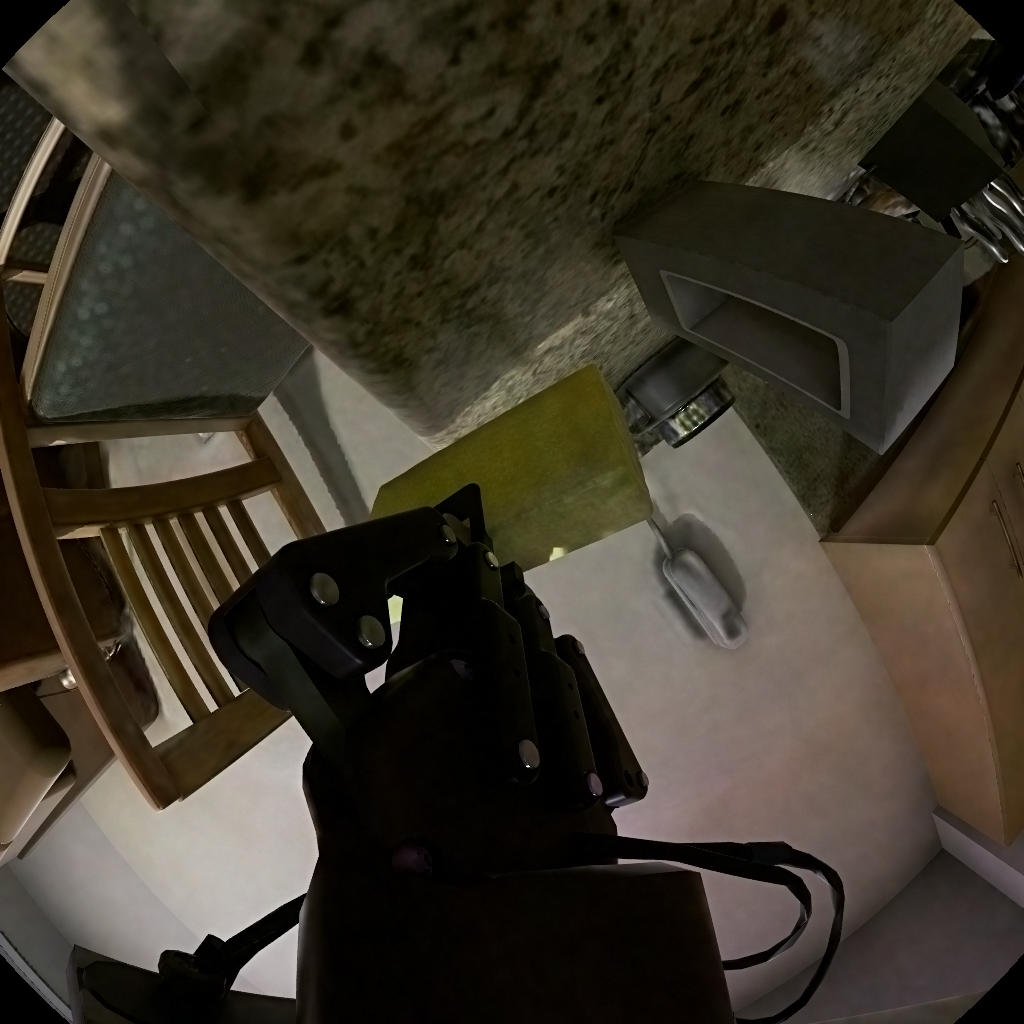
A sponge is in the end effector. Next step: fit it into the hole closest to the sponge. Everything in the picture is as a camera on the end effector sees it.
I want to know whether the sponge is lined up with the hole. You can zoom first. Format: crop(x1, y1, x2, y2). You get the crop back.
crop(400, 130, 970, 700)
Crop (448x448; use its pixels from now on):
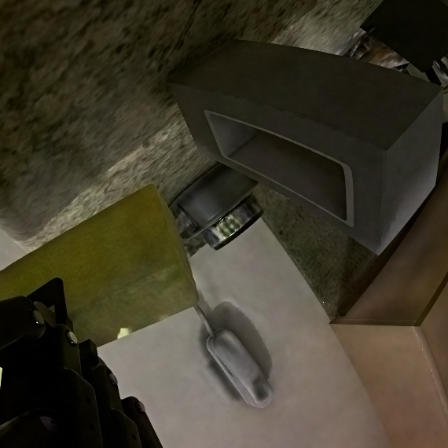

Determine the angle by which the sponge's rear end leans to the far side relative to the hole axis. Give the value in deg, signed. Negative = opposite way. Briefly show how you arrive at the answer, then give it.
If it were straight, the sponge would be seen about 78° from end-on
It's seen about 96° from end-on
Its rear end leans 96 - 78 = 18° to the far side, so its leading end points to the near side
Answer: +18

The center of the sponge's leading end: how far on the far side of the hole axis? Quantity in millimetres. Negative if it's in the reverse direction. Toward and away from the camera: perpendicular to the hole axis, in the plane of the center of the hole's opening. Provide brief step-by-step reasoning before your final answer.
Leading end at (175, 232), hole at (273, 158)
Gap along the axis ≈ 46.6 mm
Pushed straight in, it lands at (251, 171)
Its miss has a component of 25.8 px to the far side
Scale that way ≈ 1.09 px/mm
Offset = 25.8 / 1.09 = 23.7 mm
Answer: +23.7

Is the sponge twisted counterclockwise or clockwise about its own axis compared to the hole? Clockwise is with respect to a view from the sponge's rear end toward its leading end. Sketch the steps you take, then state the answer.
Across its leading end, its midline runs from (164, 213) to (186, 250)
Matched to the hole, that would run from (165, 216) to (185, 248)
So it's rolled about 9° counterclockwise
Answer: Counterclockwise
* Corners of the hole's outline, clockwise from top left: (207, 111), (344, 165), (346, 222), (225, 156)
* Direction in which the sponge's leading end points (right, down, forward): [0.83, -0.40, -0.40]
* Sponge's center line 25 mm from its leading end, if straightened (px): (130, 269)
